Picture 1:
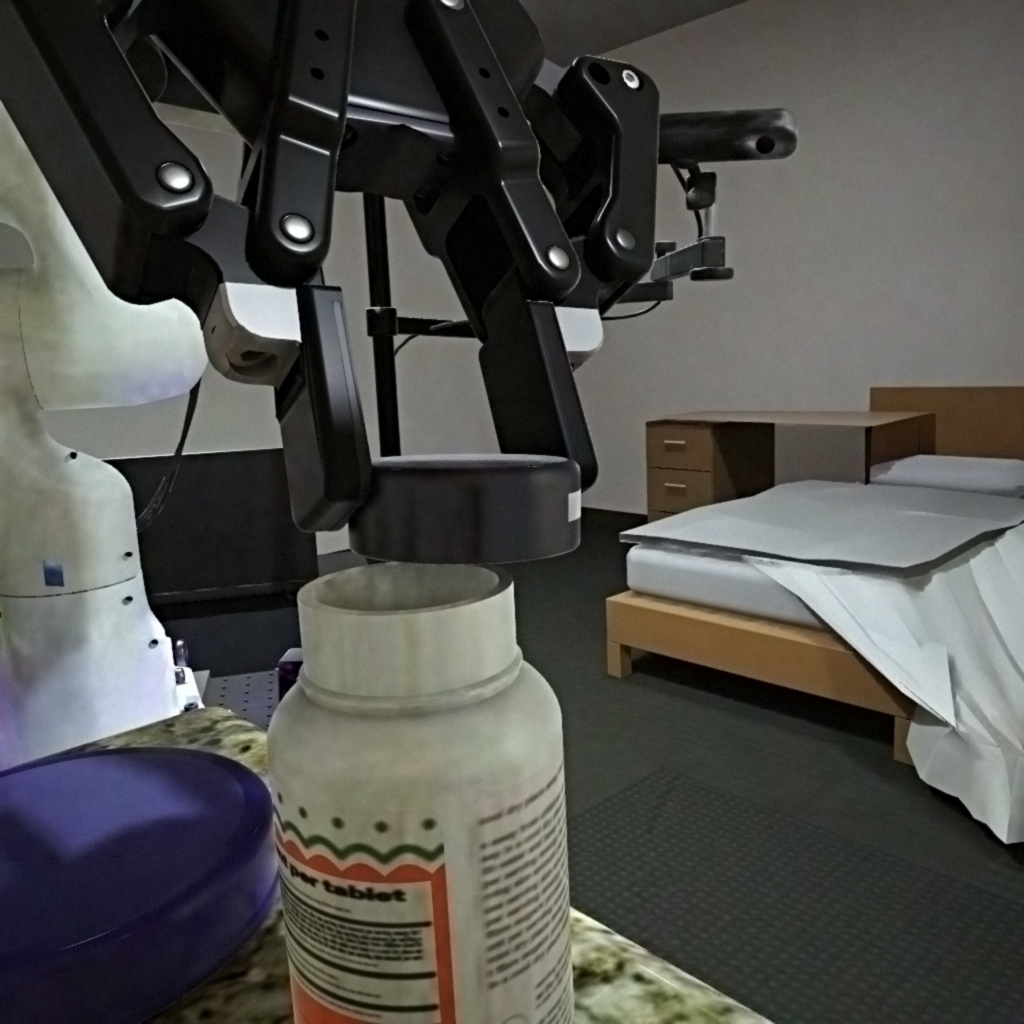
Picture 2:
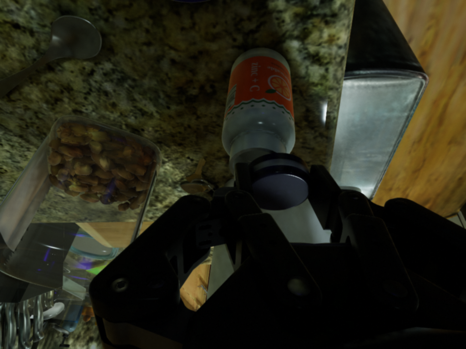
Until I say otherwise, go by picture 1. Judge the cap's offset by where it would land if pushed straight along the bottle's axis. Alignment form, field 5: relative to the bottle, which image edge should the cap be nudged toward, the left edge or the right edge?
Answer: Left edge

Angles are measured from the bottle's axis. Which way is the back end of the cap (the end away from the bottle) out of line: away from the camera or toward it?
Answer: Away from the camera

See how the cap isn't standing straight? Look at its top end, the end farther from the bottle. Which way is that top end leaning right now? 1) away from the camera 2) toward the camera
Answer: 1

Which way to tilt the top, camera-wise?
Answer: Toward the camera.

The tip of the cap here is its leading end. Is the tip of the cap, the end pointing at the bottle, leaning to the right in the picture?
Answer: No

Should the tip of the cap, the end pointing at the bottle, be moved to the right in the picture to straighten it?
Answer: Yes

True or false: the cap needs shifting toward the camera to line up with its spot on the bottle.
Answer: True

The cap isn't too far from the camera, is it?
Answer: Yes, it is.

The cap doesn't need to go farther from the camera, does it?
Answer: No, it doesn't.
